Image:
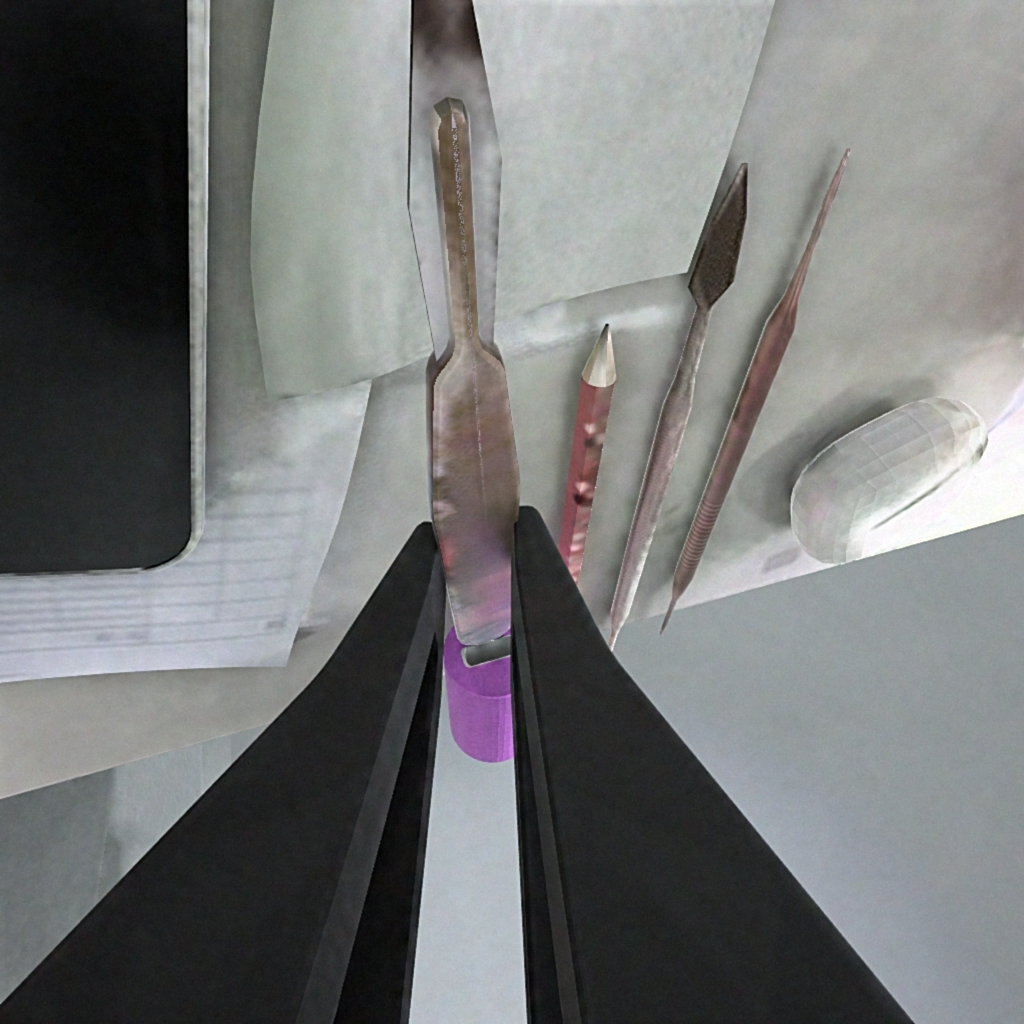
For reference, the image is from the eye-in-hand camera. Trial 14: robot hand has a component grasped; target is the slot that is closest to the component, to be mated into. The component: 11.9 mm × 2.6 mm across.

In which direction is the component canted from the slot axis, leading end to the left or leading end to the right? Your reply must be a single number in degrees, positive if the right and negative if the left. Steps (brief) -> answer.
Leading end at (484, 637)
50 mm back along its center line: (480, 571)
If it were straight, that would be at (484, 487)
The difference has a component of 2.7 px to the left
At about 6.15 px/mm, that's 2.7 / 6.15 = 0.4 mm
Its rear end leans asin(0.4 / 50) = 0° that way
Answer: 0
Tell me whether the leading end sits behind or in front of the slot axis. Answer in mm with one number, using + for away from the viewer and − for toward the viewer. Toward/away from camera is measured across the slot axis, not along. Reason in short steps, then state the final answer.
Leading end at (484, 637), slot at (493, 649)
Gap along the axis ≈ 12.9 mm
Pushed straight in, it lands at (485, 665)
Its miss has a component of 15.1 px toward the viewer
Scale that way ≈ 3.7 px/mm
Offset = 15.1 / 3.7 = 4.1 mm
Answer: -4.1
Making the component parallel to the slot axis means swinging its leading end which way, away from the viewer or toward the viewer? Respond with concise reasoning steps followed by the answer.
Leading end at (484, 637)
50 mm back along its center line: (480, 571)
If it were straight, that would be at (484, 487)
The difference has a component of 74.4 px toward the viewer
At about 4.75 px/mm, that's 74.4 / 4.75 = 15.7 mm
Its rear end leans asin(15.7 / 50) = 18° that way, so its leading end points away from the viewer
Answer: Toward
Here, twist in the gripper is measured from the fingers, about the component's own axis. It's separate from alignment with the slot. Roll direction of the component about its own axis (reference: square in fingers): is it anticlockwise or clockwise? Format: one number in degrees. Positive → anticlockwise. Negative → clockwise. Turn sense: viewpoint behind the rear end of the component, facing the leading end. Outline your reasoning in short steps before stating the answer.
Across its leading end, its midline runs from (471, 642) to (498, 633)
Square in the fingers, that would run from (471, 637) to (498, 638)
So it's rolled about 18° anticlockwise
Answer: +18
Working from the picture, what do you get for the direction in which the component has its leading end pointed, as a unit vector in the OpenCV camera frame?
[-0.02, 0.38, 0.92]
